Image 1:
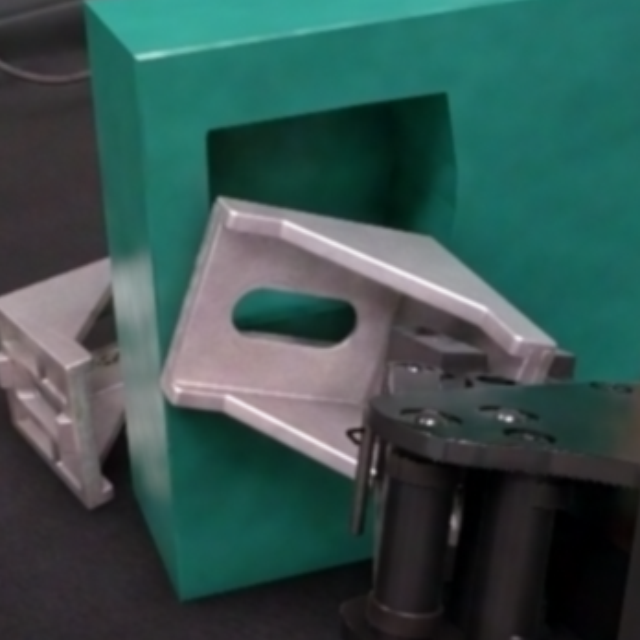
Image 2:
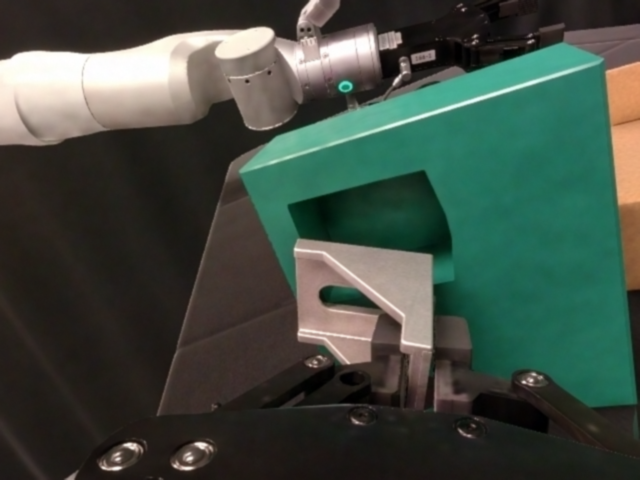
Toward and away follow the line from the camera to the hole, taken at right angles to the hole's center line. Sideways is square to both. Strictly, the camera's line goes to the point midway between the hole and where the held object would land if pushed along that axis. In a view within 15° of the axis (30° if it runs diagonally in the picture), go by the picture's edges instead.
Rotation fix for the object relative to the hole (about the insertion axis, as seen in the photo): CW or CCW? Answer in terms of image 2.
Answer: CCW
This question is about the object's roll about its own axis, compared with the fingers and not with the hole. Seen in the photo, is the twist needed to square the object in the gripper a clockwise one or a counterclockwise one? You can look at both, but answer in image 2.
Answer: It's a counterclockwise twist.
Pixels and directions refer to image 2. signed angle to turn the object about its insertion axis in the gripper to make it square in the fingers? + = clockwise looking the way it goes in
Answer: -5.3°
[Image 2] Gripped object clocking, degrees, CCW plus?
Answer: -5.3°
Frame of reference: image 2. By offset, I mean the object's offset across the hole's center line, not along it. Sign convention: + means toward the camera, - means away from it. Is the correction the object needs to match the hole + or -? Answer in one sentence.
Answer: The correction is +.
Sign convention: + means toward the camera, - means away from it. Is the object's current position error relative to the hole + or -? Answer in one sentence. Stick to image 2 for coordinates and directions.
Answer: The error is -.
